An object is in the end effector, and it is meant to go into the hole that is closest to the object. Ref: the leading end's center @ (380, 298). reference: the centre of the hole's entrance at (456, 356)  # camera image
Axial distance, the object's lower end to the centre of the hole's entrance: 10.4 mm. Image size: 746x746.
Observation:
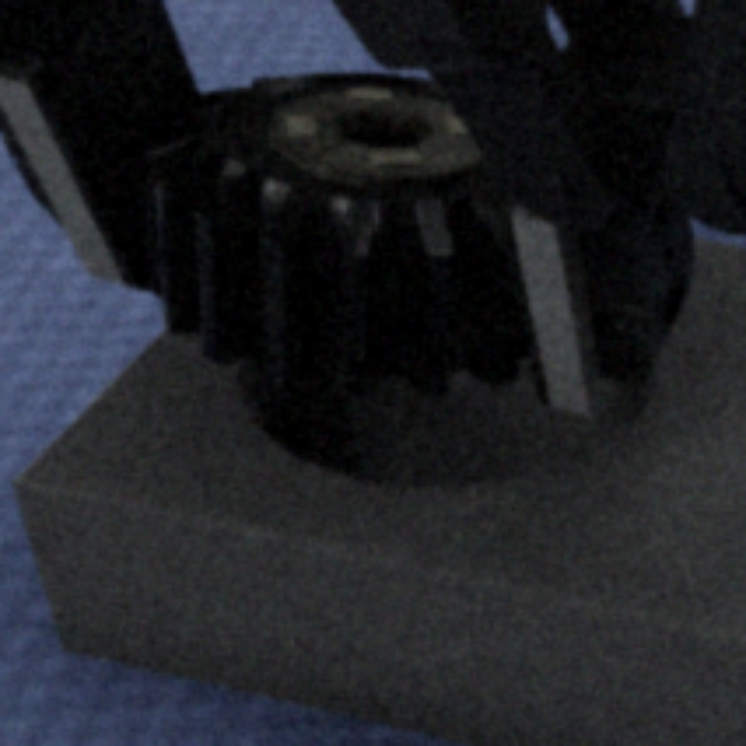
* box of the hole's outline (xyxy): [237, 246, 663, 485]
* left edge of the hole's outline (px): (237, 376)
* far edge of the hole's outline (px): (440, 245)
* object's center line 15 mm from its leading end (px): (381, 186)
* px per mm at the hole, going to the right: 8.0
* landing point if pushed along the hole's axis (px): (389, 366)
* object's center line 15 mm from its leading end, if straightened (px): (365, 192)
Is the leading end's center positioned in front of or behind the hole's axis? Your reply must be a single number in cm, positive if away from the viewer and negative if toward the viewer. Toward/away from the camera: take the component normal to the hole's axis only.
-0.08
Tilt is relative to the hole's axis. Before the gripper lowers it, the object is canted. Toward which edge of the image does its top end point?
Right
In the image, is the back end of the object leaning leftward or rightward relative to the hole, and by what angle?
Rightward, 7°
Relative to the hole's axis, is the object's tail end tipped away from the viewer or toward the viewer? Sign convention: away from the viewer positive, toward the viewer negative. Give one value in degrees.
6
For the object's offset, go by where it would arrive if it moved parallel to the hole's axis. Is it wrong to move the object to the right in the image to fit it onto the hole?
No
